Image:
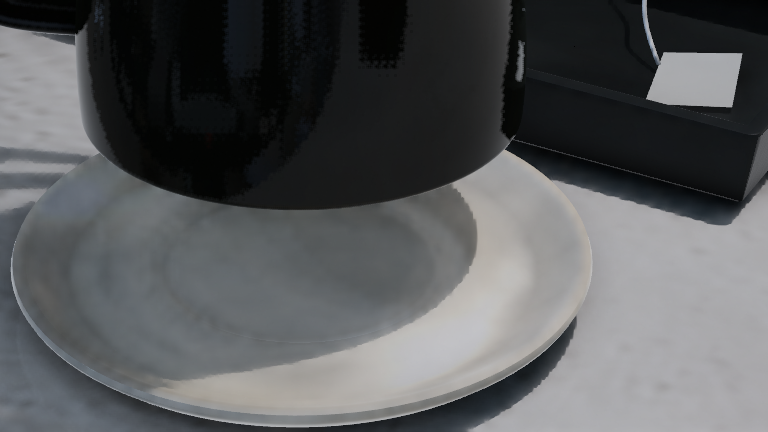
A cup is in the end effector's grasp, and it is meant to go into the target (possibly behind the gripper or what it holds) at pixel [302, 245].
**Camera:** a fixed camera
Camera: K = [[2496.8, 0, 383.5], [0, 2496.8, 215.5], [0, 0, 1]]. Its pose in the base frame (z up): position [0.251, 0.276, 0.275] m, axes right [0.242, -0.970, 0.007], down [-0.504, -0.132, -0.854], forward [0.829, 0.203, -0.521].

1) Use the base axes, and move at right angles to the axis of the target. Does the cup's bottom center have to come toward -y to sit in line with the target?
Yes
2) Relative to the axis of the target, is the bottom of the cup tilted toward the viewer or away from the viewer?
Toward
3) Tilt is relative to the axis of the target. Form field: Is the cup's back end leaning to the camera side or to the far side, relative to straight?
The back end leans 3° to the far side.
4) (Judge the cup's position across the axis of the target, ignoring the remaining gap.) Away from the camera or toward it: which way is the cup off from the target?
away
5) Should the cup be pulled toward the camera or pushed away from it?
pulled
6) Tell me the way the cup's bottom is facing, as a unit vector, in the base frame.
[-0.06, -0.01, -1.00]
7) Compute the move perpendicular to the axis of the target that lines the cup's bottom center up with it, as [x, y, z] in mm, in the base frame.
[-15.1, -4.0, 0.0]
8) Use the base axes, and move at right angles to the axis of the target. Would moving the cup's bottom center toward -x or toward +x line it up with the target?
-x
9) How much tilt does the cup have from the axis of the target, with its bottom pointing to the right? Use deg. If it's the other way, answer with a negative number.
0
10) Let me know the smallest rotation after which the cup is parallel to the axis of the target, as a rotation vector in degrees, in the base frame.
[1, -3, 0]
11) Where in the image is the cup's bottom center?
(302, 110)
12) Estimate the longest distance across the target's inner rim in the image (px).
542 px
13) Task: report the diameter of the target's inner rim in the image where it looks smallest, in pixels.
288 px
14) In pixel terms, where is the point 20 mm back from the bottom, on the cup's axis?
(301, 18)
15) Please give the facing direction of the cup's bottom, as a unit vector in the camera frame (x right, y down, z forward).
[-0.01, 0.88, 0.47]
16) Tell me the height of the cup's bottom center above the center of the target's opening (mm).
22.2 mm
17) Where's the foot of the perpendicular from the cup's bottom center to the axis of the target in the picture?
(301, 148)
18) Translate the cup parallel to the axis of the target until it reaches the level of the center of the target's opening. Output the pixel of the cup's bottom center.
(303, 205)
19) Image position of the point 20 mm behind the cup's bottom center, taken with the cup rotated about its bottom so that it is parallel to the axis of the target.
(301, 21)
